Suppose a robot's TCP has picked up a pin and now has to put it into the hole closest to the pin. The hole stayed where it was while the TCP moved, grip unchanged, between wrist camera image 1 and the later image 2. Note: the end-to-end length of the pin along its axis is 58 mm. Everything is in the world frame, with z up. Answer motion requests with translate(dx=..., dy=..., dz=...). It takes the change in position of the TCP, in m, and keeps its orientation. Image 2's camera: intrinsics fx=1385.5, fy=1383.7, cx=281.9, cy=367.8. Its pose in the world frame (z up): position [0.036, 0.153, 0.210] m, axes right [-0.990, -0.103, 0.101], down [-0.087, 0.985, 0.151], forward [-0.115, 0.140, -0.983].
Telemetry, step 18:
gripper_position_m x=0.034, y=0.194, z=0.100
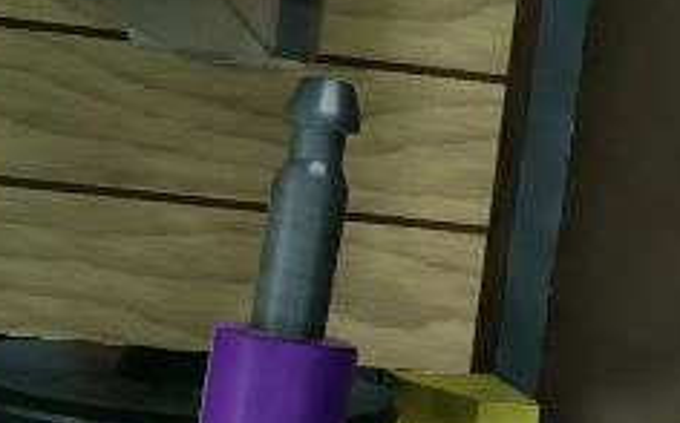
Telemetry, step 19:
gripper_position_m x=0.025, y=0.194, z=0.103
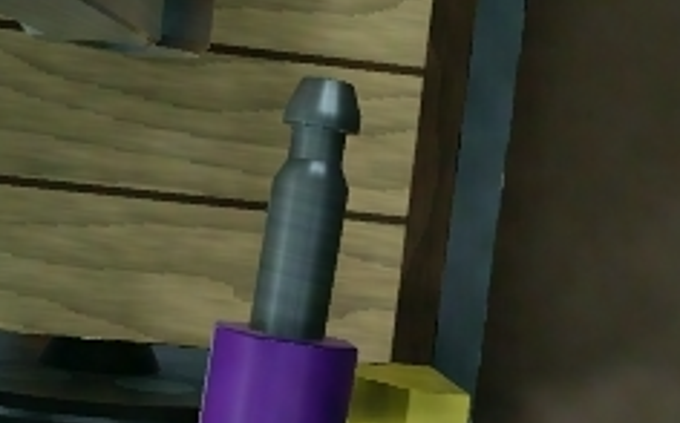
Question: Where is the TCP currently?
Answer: x=0.025, y=0.194, z=0.103
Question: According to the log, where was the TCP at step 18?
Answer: x=0.034, y=0.194, z=0.100
